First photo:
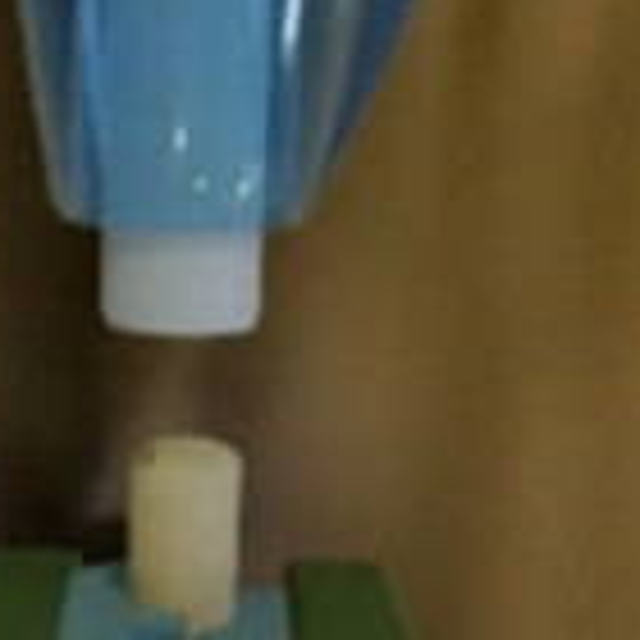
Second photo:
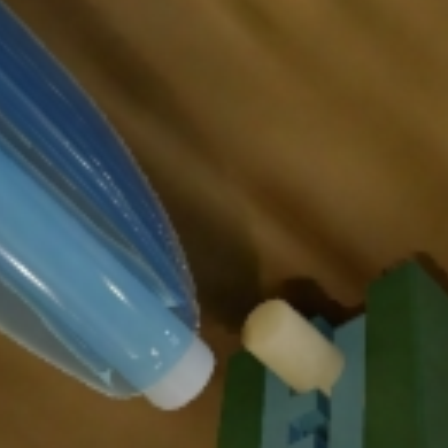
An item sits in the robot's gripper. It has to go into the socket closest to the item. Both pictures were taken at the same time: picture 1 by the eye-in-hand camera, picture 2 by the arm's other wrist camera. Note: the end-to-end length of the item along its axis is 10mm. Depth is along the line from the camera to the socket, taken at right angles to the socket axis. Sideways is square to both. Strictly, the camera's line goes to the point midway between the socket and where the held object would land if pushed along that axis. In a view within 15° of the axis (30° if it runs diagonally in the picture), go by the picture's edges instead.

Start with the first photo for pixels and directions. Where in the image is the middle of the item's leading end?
(186, 451)

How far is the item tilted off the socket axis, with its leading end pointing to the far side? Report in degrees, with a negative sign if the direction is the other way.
-6

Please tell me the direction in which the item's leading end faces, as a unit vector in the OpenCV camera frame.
[0.03, -0.90, -0.44]

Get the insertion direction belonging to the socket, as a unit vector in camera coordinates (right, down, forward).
[0.02, -0.94, -0.35]

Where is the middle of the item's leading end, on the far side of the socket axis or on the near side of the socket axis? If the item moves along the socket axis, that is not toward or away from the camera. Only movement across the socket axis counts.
far side

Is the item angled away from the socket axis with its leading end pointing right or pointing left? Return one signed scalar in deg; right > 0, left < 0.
1

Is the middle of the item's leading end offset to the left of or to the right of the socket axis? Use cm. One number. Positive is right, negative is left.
0.03

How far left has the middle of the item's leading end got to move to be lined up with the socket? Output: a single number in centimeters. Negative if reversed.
0.03

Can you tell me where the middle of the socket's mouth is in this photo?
(180, 321)

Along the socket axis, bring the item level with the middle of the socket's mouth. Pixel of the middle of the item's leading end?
(190, 271)

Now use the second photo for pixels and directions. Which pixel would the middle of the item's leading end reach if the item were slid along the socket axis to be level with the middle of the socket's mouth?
(200, 262)

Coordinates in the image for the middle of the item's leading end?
(262, 322)

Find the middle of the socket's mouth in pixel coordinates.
(185, 379)

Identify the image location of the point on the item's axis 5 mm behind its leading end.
(313, 366)

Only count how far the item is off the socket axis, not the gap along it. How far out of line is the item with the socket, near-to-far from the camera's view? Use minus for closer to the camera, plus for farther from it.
+7.9 mm

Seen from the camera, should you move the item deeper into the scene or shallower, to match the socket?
Shallower
